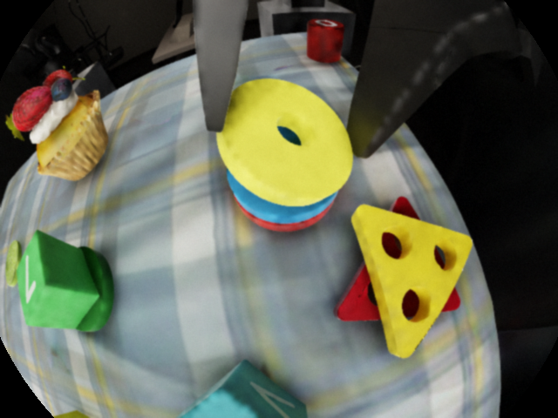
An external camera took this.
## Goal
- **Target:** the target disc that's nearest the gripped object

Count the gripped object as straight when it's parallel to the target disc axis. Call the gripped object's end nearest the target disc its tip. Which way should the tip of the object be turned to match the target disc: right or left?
Right
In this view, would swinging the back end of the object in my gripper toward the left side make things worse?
No
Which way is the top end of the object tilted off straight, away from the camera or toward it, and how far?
Toward the camera, 7 degrees
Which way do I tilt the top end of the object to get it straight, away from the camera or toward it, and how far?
Away from the camera, 7 degrees
